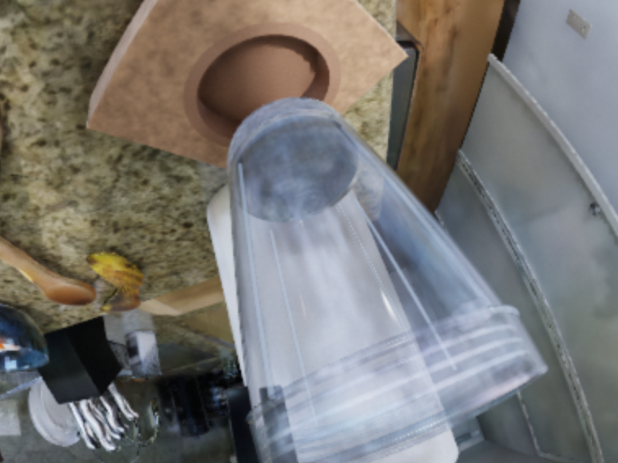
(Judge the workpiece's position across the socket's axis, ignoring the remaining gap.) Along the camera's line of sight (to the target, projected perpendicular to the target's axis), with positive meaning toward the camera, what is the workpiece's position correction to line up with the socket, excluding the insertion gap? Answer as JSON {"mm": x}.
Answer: {"mm": 20}
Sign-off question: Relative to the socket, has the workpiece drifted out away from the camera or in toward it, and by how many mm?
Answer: Out away from the camera, 20 mm
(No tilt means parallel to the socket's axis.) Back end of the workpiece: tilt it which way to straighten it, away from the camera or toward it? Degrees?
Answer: Away from the camera, 14°
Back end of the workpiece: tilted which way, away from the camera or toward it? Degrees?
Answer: Toward the camera, 14°
